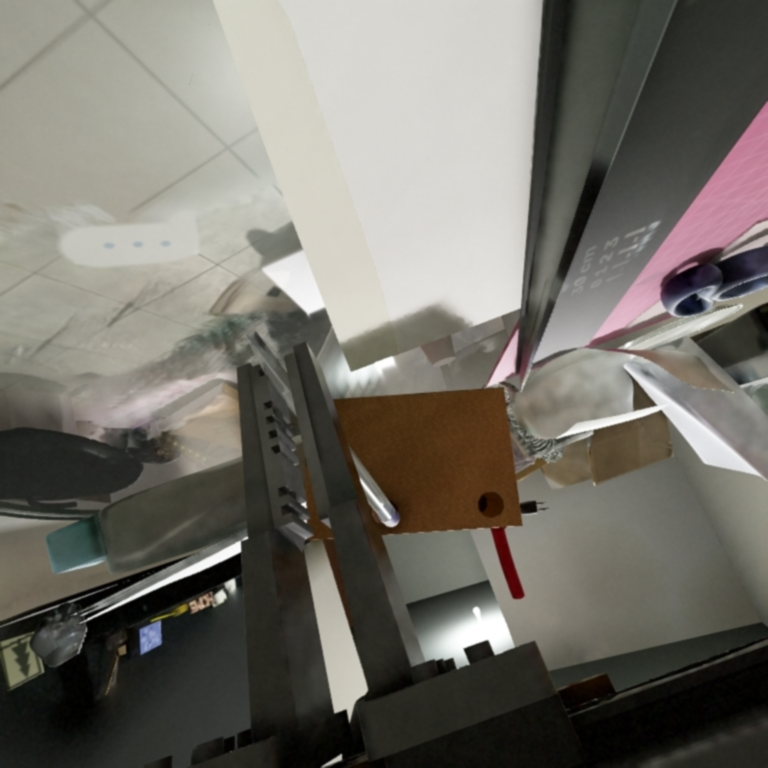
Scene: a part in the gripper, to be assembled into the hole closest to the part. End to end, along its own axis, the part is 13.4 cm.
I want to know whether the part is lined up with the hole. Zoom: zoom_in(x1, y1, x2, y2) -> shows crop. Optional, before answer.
zoom_in(340, 470, 440, 570)
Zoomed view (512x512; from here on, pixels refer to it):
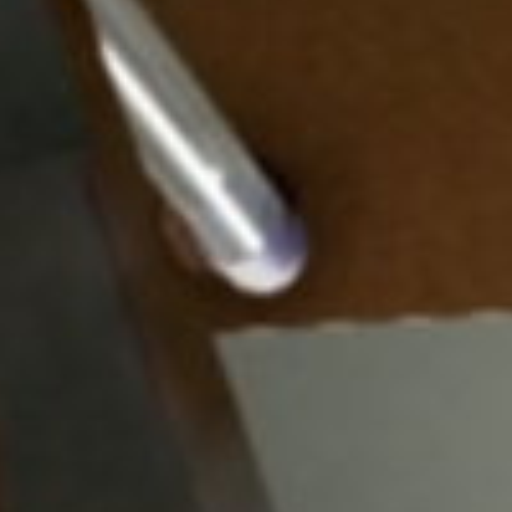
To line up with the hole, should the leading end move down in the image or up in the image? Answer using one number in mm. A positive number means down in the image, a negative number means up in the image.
-2.9
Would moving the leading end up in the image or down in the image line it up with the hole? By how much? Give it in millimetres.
2.9 mm up
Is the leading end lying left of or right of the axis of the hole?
right
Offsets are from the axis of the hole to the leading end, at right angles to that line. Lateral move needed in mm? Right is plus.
-3.3 mm
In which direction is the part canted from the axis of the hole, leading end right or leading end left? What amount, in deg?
13° right
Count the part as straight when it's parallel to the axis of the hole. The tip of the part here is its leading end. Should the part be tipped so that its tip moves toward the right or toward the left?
Its tip should move toward the left.
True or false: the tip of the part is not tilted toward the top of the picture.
True
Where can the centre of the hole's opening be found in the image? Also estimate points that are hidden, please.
(230, 215)
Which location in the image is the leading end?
(265, 249)
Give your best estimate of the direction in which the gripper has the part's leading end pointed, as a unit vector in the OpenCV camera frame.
[0.26, 0.55, 0.79]
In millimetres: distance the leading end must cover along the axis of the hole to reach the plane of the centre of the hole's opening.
Unclear from nearly end-on: roughly 0 to 15 mm. A look from the side would settle it.
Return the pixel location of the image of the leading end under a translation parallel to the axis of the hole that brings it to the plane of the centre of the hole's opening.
(265, 247)
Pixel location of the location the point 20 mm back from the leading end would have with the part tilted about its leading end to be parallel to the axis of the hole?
(262, 263)
